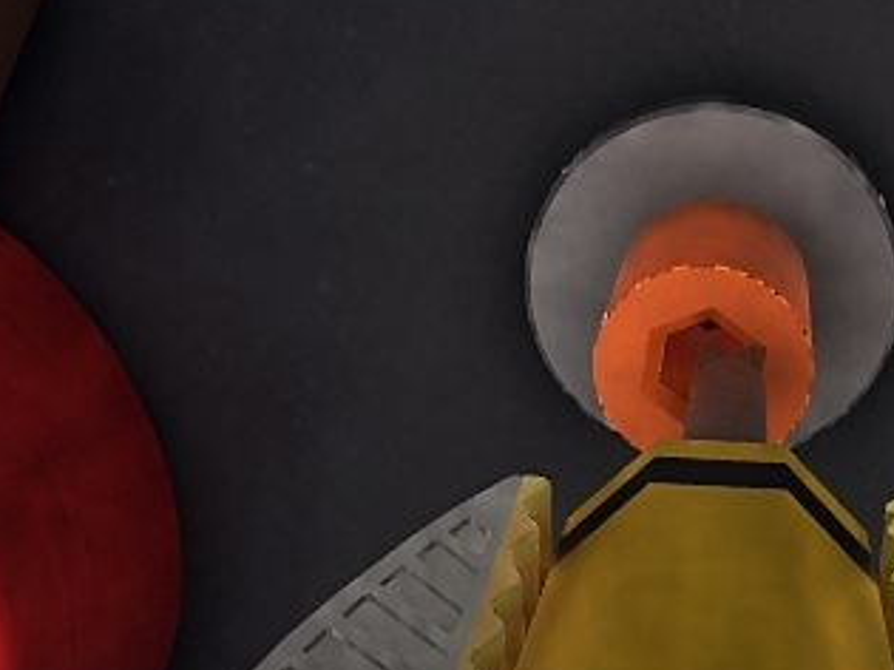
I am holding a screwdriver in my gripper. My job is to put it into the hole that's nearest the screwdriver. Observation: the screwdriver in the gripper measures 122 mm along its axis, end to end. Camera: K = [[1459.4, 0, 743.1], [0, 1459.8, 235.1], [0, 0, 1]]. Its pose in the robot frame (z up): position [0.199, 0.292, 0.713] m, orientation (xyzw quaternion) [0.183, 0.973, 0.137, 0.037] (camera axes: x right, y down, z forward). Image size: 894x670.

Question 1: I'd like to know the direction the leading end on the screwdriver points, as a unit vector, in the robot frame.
[0.05, 0.10, -0.99]
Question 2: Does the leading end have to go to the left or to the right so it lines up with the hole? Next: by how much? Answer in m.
left, 0.0034 m
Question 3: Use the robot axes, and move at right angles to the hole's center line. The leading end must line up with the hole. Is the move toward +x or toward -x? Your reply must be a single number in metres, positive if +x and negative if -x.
0.0036
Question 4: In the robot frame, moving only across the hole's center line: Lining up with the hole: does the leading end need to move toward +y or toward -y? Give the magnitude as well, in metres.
-y, 0.0005 m
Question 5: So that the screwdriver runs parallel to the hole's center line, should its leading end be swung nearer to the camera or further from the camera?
nearer
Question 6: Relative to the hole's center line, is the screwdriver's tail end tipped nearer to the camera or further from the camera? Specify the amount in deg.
nearer, 6°
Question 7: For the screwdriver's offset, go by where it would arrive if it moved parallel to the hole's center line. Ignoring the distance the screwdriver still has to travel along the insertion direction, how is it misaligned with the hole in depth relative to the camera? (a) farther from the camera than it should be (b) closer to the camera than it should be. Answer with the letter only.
b
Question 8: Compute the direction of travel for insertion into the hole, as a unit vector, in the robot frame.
[0.00, 0.00, -1.00]
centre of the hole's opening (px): [702, 370]
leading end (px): [730, 370]
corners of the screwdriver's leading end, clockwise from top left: [701, 339], [761, 342], [758, 401], [698, 398]
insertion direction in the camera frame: [0.02, -0.28, 0.96]
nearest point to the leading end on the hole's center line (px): [702, 376]
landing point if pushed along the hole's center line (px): [730, 364]
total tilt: 6°
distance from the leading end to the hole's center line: 0.0036 m
